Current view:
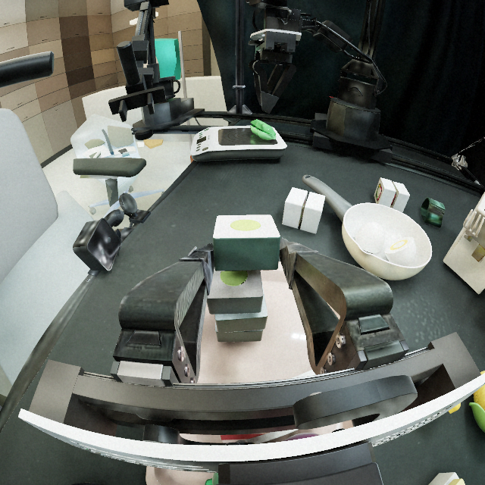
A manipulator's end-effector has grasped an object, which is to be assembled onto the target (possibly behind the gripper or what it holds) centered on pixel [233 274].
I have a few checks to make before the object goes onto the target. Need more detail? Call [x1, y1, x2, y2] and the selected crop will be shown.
[160, 190, 320, 350]
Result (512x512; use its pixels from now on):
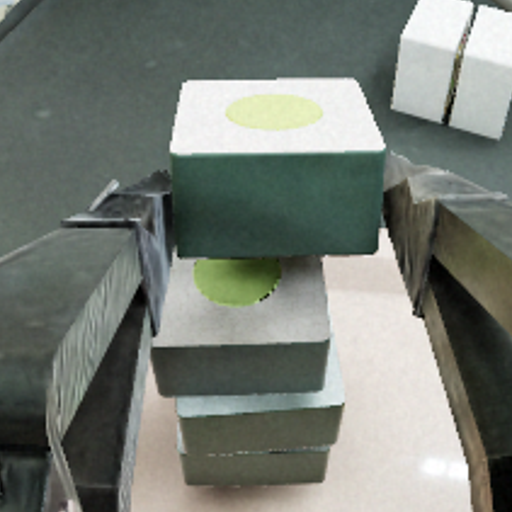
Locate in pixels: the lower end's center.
(273, 210)
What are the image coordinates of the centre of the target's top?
(236, 270)
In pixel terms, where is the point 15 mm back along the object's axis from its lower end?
(274, 141)
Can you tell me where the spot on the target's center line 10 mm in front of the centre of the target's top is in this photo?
(235, 239)
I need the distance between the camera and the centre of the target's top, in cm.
16.2 cm
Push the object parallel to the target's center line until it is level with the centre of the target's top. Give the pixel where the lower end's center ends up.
(272, 257)
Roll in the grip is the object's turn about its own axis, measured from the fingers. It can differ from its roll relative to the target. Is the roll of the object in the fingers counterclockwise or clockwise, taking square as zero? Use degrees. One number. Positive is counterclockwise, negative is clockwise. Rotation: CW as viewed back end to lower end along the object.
-0.9
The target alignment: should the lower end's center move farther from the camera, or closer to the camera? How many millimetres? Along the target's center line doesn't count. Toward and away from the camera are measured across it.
3 mm closer
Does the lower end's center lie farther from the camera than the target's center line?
yes
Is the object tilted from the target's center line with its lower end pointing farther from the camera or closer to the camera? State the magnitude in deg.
18.2° closer
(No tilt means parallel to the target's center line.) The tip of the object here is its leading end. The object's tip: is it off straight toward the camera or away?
Toward, by 18.2°.
